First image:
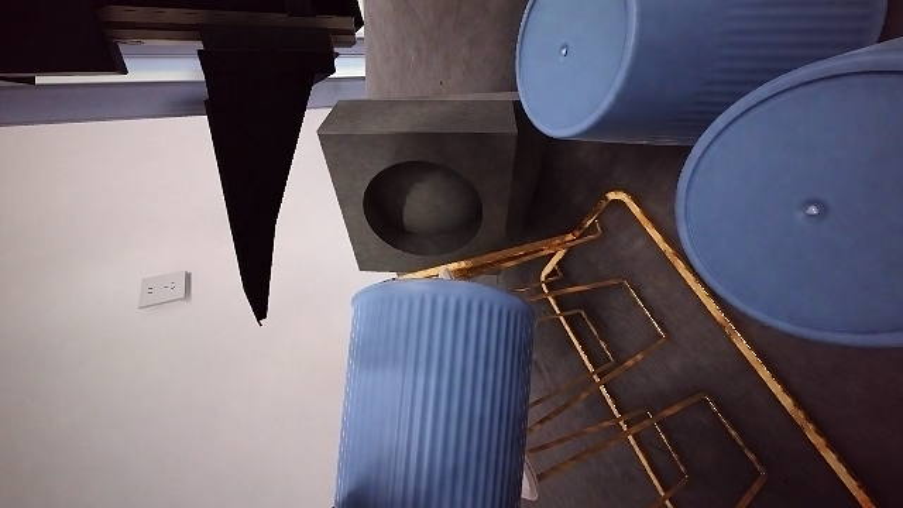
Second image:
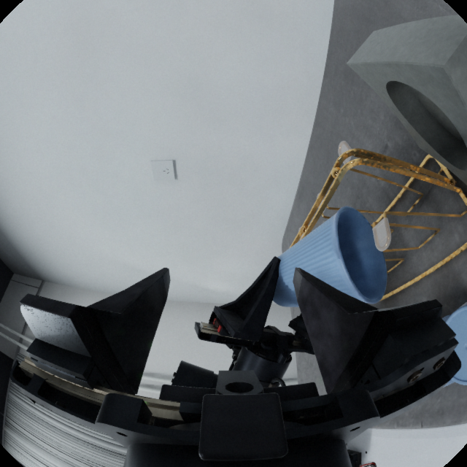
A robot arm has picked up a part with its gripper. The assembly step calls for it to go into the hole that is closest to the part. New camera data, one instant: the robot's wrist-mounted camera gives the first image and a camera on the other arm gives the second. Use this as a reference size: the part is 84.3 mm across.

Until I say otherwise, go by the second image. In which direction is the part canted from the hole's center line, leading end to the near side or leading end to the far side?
Near side

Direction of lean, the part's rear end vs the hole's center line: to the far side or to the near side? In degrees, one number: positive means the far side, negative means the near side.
+11

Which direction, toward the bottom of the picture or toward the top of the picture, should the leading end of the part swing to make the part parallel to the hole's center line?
Up

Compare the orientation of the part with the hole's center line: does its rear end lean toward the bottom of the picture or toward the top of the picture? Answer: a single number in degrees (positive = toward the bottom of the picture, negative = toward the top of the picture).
-12

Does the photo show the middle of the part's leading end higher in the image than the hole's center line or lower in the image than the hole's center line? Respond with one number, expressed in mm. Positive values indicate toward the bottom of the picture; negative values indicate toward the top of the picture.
+37.7

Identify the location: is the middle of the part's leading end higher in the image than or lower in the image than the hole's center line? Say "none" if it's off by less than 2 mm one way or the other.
Lower
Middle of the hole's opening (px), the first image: [423, 214]
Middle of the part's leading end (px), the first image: [444, 315]
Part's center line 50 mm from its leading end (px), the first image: [433, 437]
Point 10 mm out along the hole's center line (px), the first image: [421, 222]
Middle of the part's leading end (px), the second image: [366, 252]
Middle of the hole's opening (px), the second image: [428, 125]
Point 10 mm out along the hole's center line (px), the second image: [421, 133]
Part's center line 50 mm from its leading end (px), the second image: [321, 269]
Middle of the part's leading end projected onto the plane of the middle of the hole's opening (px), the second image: [462, 162]
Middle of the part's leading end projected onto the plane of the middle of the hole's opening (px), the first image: [455, 181]
